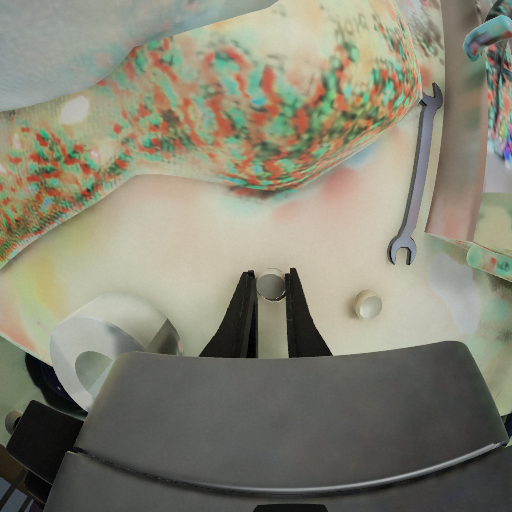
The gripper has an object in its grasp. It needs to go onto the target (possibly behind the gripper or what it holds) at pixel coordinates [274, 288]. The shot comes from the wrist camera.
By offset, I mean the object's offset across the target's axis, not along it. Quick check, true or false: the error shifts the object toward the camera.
True

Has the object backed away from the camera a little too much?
No

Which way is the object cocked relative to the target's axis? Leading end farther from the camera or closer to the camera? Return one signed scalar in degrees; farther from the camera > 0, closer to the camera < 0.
-11

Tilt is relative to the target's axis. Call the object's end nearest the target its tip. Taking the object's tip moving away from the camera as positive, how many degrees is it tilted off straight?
-11°

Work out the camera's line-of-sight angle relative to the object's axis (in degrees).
29°

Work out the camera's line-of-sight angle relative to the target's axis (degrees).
19°

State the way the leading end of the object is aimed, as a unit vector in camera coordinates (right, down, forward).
[0.09, -0.40, 0.91]

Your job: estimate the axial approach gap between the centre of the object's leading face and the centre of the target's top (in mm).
4.4 mm

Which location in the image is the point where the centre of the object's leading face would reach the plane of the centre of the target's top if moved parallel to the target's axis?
[270, 279]
